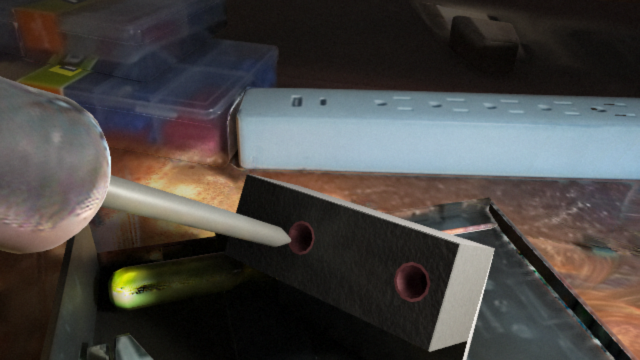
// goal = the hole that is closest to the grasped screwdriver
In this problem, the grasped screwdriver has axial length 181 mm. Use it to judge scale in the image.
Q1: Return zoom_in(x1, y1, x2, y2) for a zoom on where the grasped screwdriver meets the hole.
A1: zoom_in(200, 150, 370, 320)
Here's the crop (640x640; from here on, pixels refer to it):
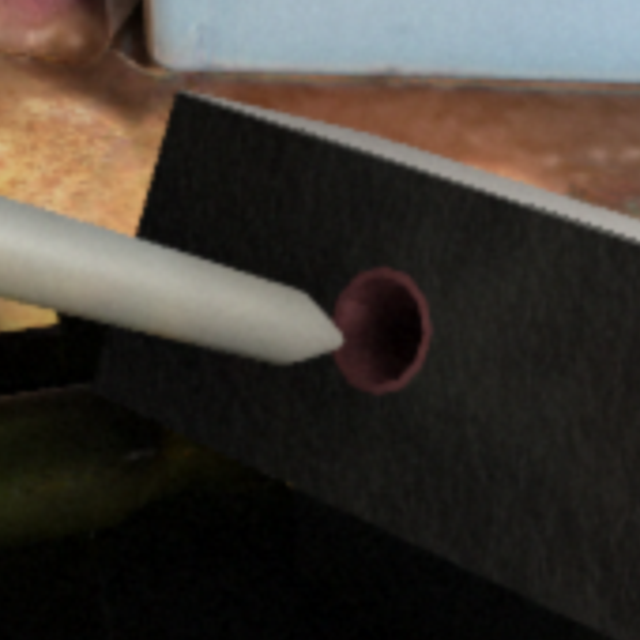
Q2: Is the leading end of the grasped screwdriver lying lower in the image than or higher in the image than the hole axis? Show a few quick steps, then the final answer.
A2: Leading end at (333, 339), hole at (379, 330)
Gap along the axis ≈ 3.7 mm
Pushed straight in, it lands at (363, 342)
Its miss has a component of 13.6 px down in the image
Scale that way ≈ 13.18 px/mm
Offset = 13.6 / 13.18 = 1.0 mm
Answer: Lower
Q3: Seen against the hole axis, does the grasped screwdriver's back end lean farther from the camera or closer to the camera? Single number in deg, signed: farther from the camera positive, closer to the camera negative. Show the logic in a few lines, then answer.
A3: Leading end at (333, 339)
30 mm back along its center line: (120, 276)
If it were straight, that would be at (38, 313)
The difference has a component of 68.2 px closer to the camera
At about 11.46 px/mm, that's 68.2 / 11.46 = 6.0 mm
Its back end leans asin(6.0 / 30) = 12° that way, so its leading end points farther from the camera
Answer: -12
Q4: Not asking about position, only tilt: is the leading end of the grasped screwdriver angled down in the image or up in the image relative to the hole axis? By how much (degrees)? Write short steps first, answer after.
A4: Leading end at (333, 339)
30 mm back along its center line: (120, 276)
If it were straight, that would be at (38, 313)
The difference has a component of 44.7 px up in the image
At about 16.2 px/mm, that's 44.7 / 16.2 = 2.8 mm
Its back end leans asin(2.8 / 30) = 5° that way, so its leading end points down in the image
Answer: Down, 5°
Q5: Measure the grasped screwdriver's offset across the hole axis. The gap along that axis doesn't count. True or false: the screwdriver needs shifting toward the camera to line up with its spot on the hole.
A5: True
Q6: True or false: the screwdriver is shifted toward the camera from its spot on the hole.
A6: False
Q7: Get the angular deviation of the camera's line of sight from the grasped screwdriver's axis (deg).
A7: 27°
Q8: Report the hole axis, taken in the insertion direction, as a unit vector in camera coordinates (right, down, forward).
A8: [0.57, 0.15, 0.81]
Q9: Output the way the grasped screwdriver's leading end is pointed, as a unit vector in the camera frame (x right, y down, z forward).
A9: [0.38, 0.23, 0.89]
